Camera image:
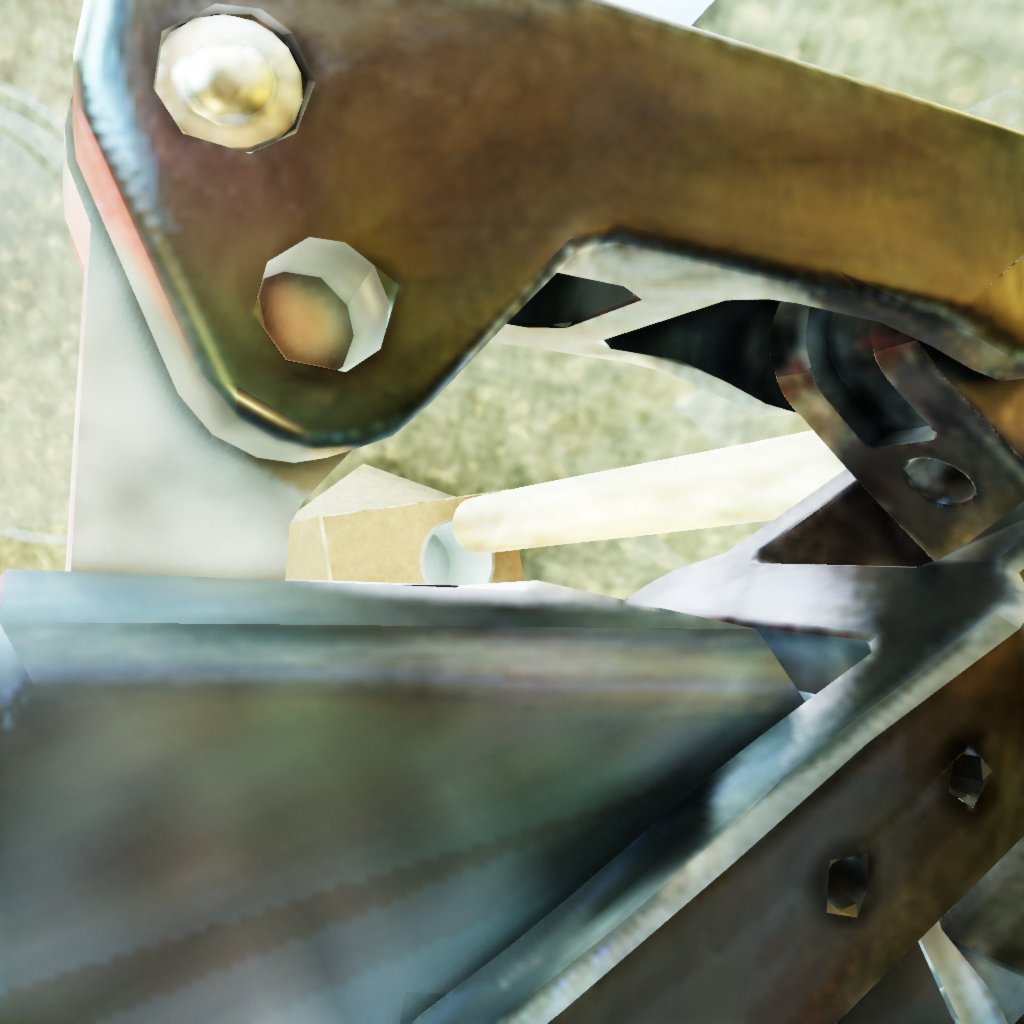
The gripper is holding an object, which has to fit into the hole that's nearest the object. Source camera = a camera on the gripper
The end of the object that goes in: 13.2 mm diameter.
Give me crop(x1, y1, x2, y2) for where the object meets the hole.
crop(350, 410, 620, 680)
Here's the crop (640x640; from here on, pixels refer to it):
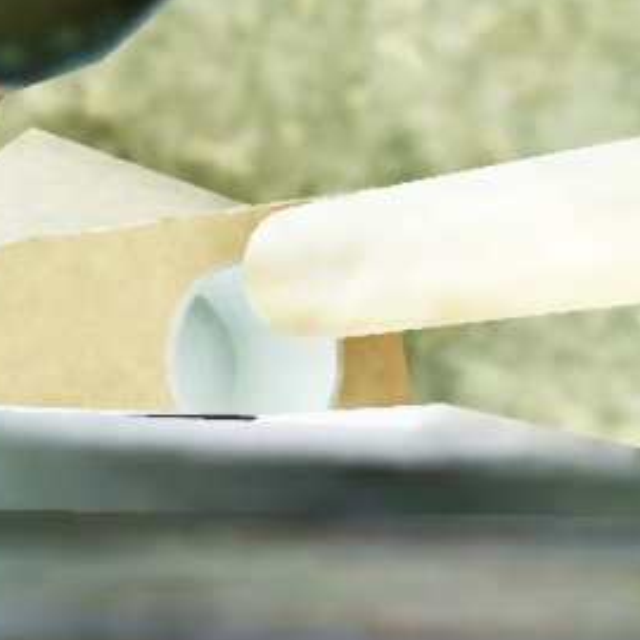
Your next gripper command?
Shift the object 7.5 mm toward the bottom of the picture and 2.6 mm to the near side. Then slide it straight in.
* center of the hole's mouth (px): (256, 357)
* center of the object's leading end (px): (294, 275)
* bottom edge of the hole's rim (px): (268, 452)
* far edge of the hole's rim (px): (336, 346)
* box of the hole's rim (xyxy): [172, 263, 336, 451]
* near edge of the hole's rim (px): (172, 370)
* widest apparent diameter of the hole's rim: 188 px
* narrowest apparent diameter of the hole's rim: 164 px
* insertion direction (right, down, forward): [-0.55, 0.09, 0.83]
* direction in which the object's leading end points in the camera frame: [-0.52, 0.09, 0.85]
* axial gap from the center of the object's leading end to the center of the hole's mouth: 4.9 mm
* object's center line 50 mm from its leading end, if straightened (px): (614, 224)
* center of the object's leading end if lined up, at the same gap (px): (281, 355)
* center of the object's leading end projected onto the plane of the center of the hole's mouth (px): (268, 279)
